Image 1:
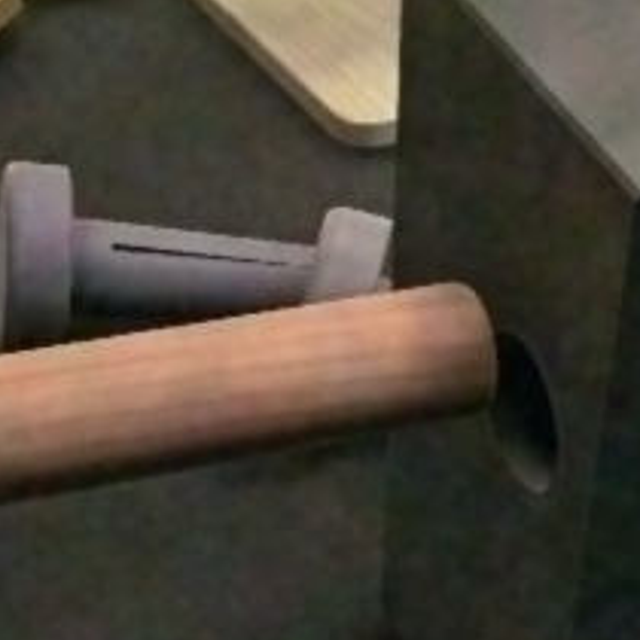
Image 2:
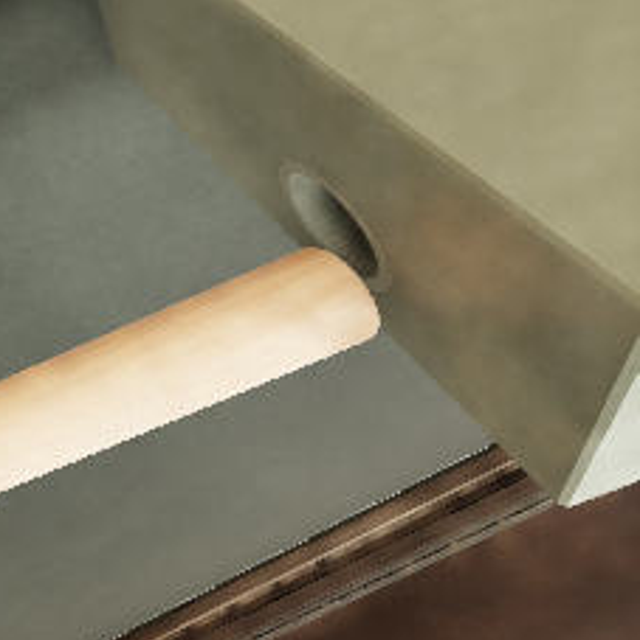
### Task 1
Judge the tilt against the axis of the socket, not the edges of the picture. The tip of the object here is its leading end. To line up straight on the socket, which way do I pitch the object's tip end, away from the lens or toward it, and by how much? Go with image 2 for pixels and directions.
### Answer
Toward the lens, 4°

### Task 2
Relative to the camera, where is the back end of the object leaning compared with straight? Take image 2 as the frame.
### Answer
Toward the camera

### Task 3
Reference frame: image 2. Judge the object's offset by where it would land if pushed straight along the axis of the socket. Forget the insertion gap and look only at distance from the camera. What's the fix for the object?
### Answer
Move it away from the camera.

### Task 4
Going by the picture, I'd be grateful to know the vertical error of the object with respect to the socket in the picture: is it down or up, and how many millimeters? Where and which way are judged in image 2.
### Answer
Down, 8.2 mm

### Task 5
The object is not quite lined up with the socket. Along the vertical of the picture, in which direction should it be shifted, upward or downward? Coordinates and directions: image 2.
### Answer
Upward

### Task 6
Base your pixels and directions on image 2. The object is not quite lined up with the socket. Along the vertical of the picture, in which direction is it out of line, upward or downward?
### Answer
Downward
